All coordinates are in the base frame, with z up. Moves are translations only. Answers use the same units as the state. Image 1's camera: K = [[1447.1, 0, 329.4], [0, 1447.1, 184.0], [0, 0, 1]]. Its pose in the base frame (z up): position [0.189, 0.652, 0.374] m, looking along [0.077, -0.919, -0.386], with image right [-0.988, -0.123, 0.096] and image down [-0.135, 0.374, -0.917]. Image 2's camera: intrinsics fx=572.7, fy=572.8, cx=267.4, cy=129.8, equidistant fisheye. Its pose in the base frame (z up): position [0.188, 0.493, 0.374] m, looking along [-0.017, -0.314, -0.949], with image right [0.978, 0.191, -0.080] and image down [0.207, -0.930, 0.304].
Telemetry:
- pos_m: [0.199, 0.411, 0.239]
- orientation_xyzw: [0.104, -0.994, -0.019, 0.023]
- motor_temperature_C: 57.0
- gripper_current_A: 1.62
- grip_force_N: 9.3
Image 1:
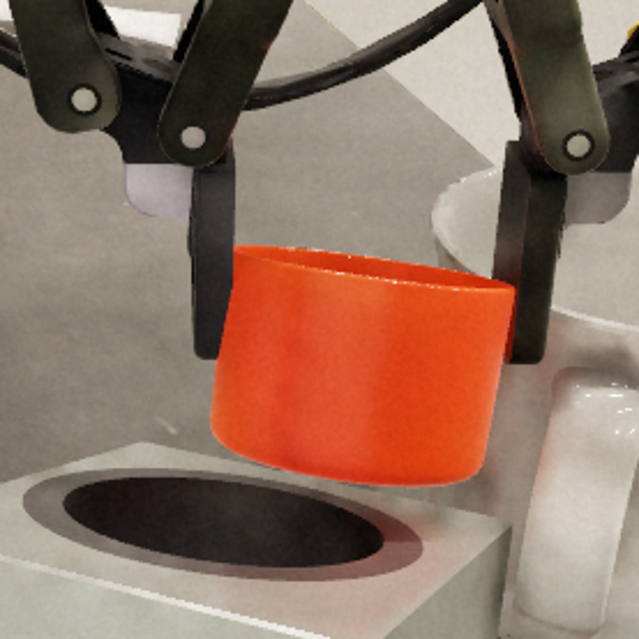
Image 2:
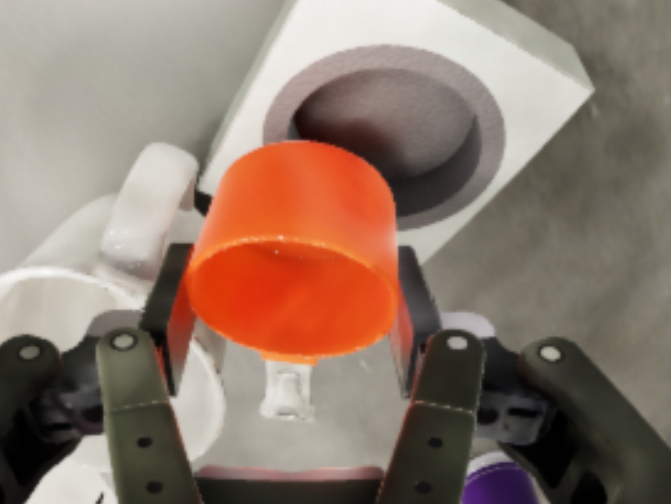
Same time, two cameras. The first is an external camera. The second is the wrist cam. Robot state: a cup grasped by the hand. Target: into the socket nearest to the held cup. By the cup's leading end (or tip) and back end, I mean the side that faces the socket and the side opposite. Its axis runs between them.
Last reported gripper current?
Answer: 1.62 A
